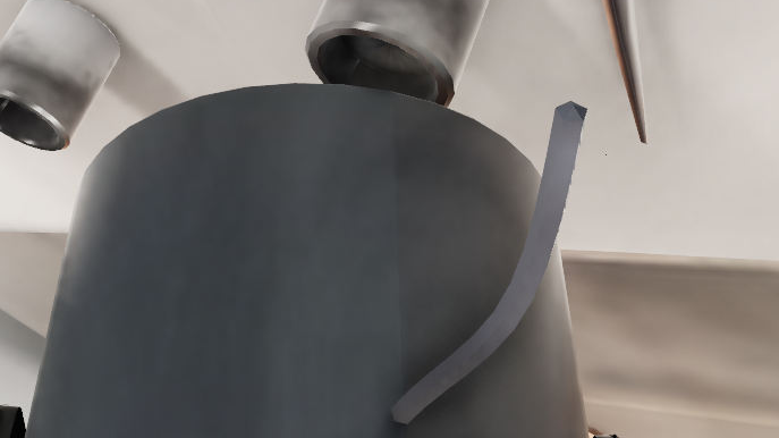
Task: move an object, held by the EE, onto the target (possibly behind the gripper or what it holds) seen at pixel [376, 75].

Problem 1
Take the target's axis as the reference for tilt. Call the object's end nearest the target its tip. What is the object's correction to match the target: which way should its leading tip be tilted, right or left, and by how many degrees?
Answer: Right, 18 degrees
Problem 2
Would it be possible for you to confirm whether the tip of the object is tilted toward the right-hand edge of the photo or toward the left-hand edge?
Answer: It is tilted toward the left-hand edge.
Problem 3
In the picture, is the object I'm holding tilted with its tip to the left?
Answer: Yes
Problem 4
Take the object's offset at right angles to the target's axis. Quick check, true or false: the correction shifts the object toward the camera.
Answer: True
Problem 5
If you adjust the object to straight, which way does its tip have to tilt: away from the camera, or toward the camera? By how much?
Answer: Toward the camera, 11 degrees
